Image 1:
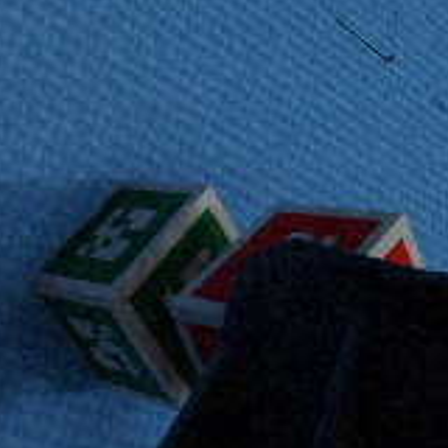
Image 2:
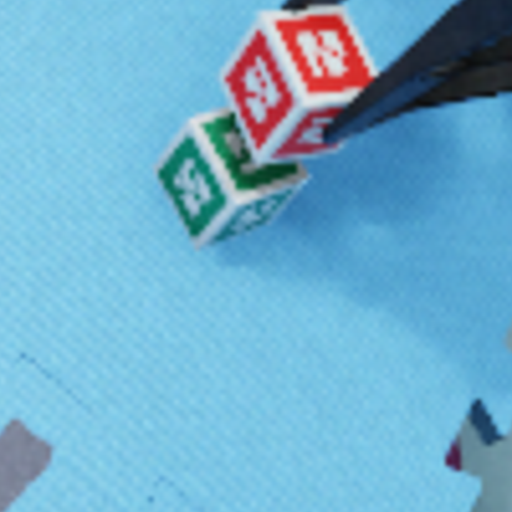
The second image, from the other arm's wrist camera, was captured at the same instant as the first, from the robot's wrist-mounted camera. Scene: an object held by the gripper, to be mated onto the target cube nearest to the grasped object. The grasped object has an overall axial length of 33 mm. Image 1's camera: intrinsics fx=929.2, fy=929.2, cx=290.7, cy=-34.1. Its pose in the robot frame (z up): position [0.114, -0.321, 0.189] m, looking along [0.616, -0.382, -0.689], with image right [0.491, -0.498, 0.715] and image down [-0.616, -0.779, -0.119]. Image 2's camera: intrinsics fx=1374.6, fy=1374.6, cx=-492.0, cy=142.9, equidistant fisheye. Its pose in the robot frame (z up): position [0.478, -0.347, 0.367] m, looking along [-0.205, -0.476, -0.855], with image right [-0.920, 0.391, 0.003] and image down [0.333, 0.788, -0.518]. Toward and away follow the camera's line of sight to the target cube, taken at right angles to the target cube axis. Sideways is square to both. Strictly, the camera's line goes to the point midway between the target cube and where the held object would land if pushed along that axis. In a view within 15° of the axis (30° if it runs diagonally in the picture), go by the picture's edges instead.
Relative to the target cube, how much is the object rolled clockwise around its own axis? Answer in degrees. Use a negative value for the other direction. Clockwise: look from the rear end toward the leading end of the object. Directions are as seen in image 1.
8.8
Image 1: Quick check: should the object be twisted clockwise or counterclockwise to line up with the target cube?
counterclockwise
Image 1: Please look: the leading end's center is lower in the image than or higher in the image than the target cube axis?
lower
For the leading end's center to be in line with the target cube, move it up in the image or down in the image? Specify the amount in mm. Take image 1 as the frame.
2.2 mm up
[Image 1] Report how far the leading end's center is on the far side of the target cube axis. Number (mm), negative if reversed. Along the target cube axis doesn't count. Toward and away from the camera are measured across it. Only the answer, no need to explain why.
-0.5
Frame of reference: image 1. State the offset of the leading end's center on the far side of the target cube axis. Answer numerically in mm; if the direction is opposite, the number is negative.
-0.5
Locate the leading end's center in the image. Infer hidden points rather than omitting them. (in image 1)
[254, 320]
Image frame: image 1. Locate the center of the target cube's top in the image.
[200, 297]
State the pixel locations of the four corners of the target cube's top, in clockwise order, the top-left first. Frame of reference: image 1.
[210, 183], [278, 295], [189, 417], [108, 299]
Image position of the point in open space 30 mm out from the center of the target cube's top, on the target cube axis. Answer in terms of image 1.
[303, 317]
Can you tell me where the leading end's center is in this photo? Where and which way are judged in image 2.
[277, 114]
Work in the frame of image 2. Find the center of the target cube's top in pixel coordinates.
[250, 148]
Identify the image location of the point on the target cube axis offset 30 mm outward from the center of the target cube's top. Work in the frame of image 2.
[292, 96]
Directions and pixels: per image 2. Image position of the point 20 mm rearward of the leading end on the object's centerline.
[306, 77]
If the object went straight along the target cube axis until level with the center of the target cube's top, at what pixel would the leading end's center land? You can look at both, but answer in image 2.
[253, 144]
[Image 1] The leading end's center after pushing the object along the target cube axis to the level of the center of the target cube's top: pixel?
[196, 308]
